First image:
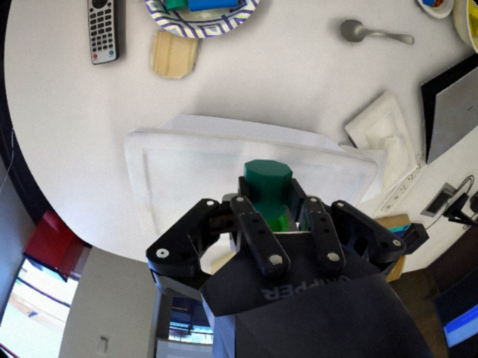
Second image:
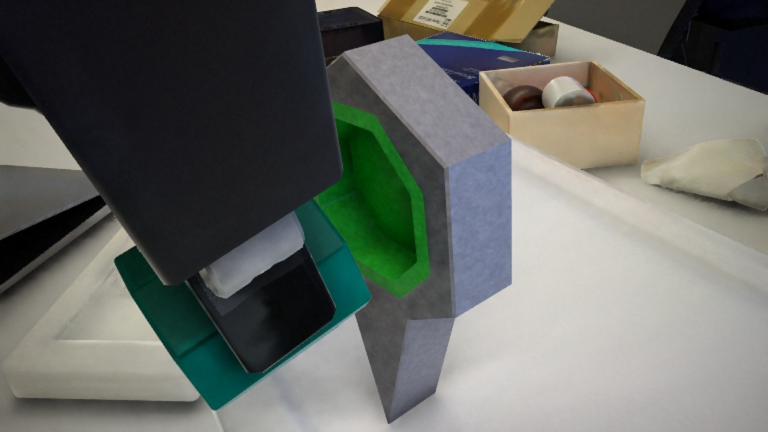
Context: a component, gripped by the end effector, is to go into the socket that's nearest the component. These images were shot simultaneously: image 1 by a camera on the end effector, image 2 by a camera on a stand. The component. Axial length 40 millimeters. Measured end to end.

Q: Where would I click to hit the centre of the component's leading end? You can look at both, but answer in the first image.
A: (263, 208)
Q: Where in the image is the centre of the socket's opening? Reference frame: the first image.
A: (262, 221)
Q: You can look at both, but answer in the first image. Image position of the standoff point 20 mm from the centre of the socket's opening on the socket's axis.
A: (263, 206)
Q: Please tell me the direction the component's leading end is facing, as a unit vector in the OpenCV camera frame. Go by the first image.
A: [-0.05, 0.91, 0.41]
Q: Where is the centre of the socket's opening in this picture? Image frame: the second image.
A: (360, 202)
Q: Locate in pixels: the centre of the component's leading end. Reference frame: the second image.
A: (319, 237)
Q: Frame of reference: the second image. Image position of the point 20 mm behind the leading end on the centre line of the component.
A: (246, 285)
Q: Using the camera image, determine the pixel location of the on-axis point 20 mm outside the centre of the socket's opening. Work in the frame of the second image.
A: (288, 233)
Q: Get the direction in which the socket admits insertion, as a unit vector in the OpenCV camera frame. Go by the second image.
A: [0.78, -0.36, 0.51]
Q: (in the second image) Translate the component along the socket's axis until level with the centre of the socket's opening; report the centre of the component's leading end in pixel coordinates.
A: (360, 218)
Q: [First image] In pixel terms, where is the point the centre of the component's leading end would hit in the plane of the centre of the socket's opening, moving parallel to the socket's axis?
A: (262, 216)
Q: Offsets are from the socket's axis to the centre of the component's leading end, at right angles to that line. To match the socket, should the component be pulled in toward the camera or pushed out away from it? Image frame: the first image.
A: Pulled in
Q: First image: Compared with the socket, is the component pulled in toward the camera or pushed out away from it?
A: Pushed out
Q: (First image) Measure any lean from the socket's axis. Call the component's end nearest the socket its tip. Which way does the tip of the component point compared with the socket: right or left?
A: Left
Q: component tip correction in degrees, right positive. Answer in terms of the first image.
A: 2
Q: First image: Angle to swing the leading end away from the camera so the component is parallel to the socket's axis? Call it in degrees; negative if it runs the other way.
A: 15
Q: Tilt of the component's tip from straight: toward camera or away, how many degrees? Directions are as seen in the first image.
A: Toward, 15°
